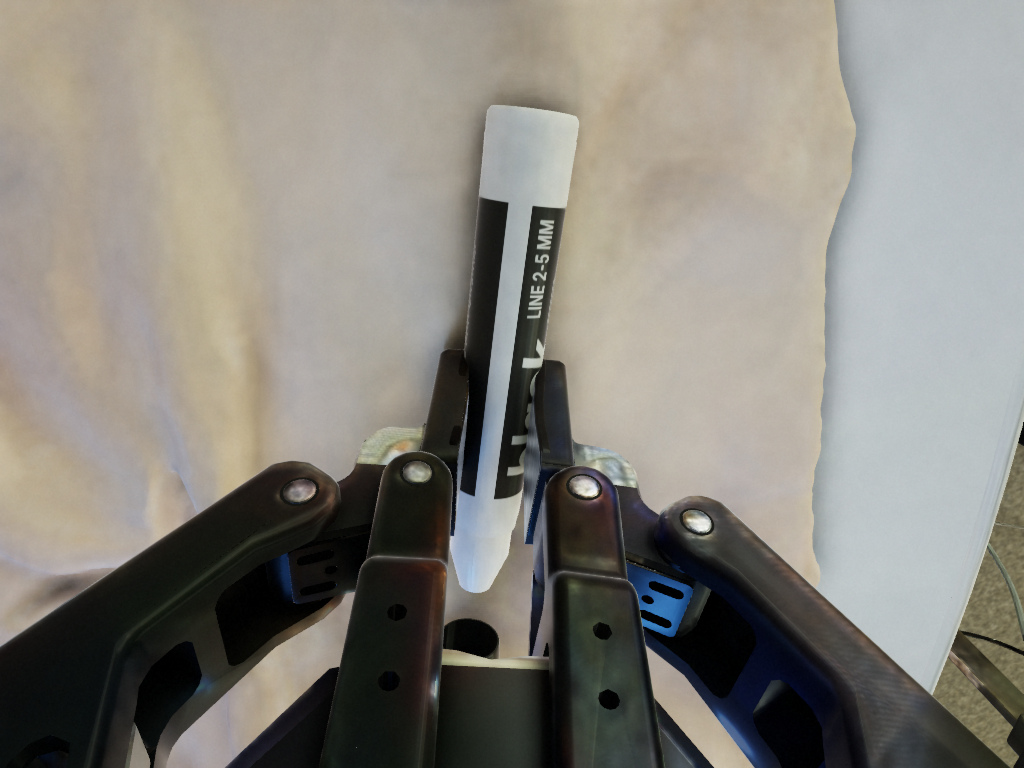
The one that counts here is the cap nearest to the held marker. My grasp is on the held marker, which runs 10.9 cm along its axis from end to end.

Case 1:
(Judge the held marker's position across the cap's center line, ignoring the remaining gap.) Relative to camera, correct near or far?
Near
